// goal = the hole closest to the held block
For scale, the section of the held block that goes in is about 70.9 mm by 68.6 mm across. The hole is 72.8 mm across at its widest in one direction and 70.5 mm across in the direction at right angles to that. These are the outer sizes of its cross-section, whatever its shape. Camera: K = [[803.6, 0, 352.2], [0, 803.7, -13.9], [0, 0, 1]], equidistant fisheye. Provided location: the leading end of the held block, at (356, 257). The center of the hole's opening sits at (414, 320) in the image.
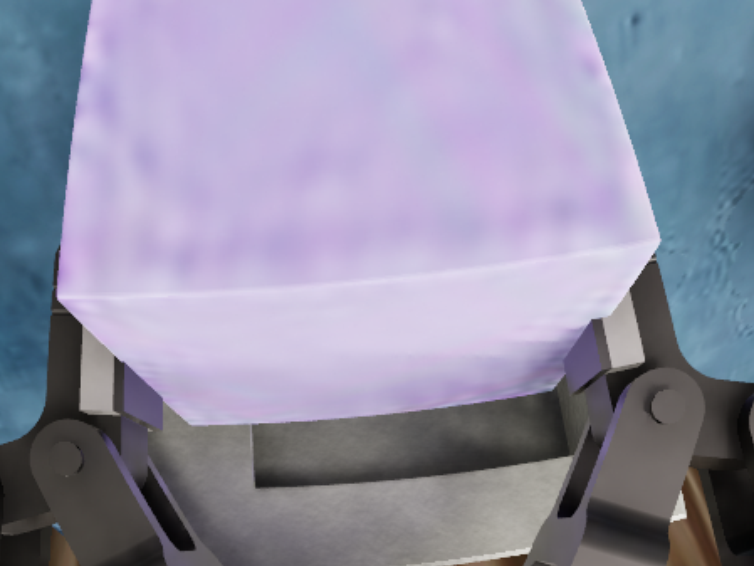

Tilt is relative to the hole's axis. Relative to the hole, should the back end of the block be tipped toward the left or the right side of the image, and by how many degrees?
Toward the right side, 7 degrees

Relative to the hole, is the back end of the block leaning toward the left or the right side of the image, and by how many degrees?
Toward the left side, 7 degrees

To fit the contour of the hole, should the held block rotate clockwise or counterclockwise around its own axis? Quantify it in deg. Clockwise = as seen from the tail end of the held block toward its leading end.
0°

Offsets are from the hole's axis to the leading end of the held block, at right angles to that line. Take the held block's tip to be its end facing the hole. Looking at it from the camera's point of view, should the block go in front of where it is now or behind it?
front

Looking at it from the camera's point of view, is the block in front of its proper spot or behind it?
behind

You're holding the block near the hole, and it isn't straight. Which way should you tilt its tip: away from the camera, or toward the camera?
toward

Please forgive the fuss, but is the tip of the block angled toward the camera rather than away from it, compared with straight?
No
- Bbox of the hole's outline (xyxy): [242, 173, 600, 488]
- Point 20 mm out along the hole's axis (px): (429, 288)
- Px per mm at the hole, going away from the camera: 4.2
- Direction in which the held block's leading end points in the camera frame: [0.05, 0.67, 0.74]
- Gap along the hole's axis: 0.0122 m
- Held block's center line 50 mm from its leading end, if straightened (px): (385, 132)
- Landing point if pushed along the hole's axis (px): (352, 279)
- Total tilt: 7°
